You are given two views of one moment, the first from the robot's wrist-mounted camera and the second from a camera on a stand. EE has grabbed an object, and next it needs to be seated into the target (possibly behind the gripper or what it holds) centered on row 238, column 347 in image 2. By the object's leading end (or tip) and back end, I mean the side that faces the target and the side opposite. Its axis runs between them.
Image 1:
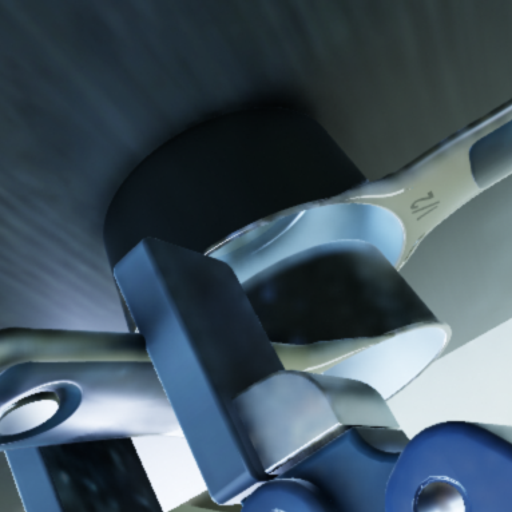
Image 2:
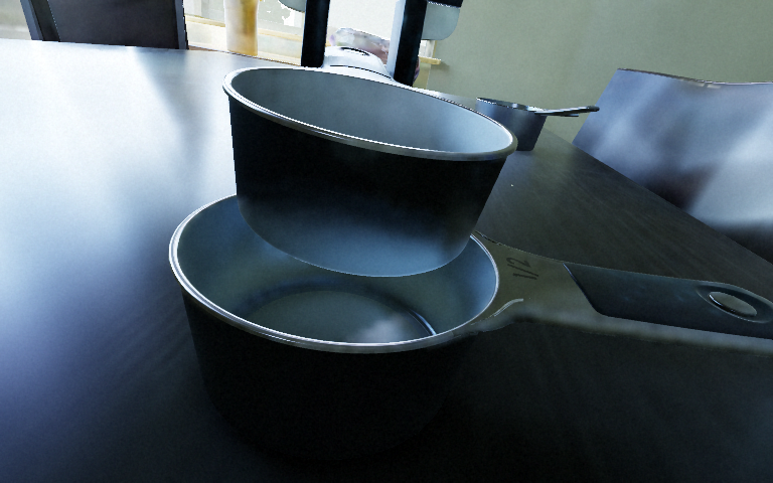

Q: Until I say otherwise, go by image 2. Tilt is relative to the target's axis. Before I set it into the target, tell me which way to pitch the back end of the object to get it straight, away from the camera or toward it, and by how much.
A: Away from the camera by 5°

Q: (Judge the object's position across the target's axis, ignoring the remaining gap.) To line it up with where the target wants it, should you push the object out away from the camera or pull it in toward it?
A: Pull in

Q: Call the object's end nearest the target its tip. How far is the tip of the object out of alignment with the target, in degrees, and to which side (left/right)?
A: 2 degrees, left

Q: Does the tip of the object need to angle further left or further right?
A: Further right
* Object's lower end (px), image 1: [277, 310]
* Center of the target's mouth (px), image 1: [273, 303]
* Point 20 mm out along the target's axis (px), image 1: [310, 372]
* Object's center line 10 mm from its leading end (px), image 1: [299, 345]
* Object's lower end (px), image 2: [357, 212]
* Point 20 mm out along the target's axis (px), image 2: [358, 154]
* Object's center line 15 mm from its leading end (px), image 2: [368, 152]
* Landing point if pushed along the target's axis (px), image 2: [354, 230]
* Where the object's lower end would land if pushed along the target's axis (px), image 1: [269, 294]
